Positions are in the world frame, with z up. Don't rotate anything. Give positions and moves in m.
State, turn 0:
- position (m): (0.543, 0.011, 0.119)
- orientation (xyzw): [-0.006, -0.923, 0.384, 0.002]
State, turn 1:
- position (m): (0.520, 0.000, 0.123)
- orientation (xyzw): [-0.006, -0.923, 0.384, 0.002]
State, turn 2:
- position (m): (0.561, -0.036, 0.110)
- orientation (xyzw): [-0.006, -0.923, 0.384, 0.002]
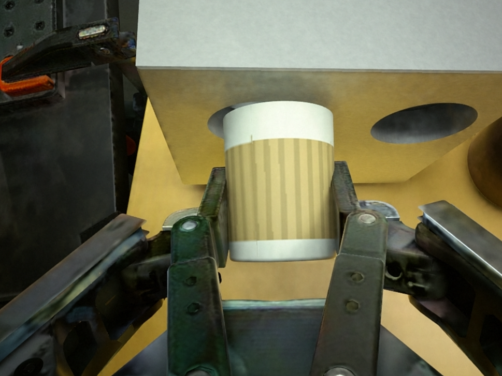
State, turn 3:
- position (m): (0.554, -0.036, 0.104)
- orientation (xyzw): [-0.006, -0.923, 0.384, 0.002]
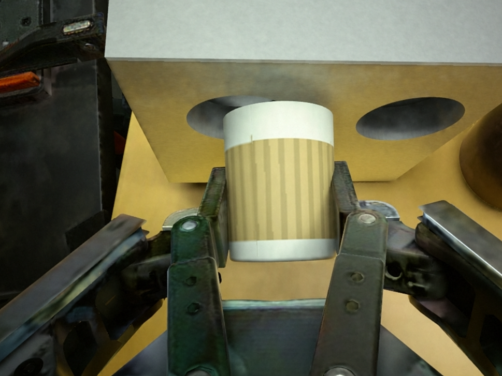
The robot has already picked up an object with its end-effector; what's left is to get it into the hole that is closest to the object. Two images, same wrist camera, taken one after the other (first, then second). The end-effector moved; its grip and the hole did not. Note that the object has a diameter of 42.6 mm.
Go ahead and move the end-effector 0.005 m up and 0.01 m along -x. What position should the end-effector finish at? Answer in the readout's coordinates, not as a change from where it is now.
(0.544, -0.036, 0.109)
